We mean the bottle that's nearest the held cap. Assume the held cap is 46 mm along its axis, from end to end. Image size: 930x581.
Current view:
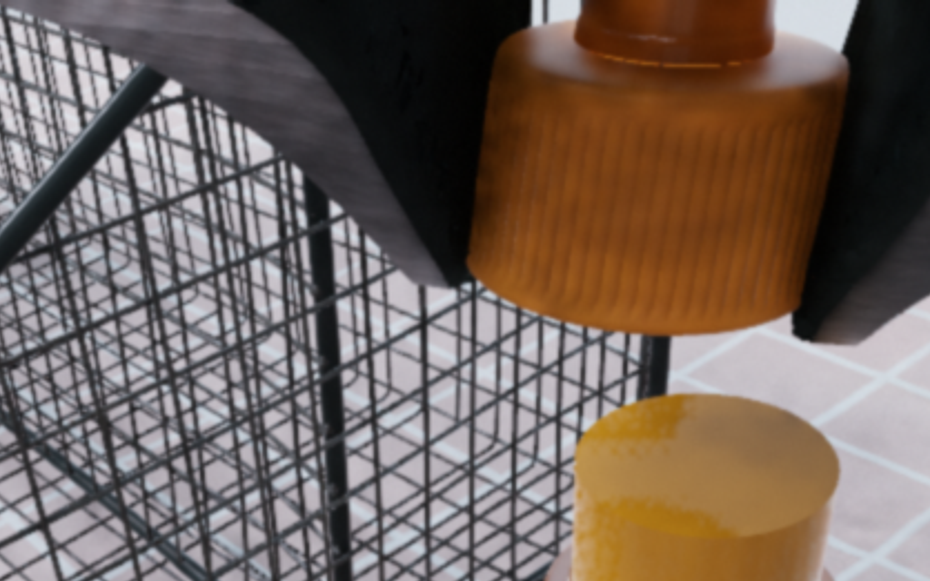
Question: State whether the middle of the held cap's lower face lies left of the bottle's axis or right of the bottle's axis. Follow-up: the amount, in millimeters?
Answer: left, 7.7 mm
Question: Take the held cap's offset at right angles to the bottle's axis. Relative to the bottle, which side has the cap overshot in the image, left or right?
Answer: Left
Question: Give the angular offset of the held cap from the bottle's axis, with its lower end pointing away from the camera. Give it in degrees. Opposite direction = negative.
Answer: -7
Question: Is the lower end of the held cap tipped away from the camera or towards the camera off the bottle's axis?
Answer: towards
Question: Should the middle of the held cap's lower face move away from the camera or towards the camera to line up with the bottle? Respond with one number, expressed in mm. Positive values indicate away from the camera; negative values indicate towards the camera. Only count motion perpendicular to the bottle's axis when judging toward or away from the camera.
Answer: -1.8
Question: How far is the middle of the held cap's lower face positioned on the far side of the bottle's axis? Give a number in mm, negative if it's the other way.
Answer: 1.8
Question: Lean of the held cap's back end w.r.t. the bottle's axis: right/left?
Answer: right
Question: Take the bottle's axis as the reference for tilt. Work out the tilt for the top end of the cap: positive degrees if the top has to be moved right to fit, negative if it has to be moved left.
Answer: -6°
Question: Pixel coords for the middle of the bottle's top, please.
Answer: (702, 460)
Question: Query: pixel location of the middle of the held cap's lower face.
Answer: (633, 268)
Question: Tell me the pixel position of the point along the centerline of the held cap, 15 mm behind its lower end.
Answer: (660, 106)
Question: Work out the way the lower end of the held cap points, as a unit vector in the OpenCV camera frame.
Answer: [0.01, 0.84, 0.54]
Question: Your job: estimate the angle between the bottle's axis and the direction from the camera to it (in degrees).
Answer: 55°
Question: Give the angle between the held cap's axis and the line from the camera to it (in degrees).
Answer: 69°
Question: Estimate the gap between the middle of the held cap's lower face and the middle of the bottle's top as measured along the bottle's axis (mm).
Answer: 20.4 mm
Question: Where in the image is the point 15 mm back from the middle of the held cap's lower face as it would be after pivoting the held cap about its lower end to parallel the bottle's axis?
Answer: (641, 112)
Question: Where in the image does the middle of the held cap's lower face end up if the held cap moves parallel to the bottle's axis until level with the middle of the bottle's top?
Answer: (625, 446)
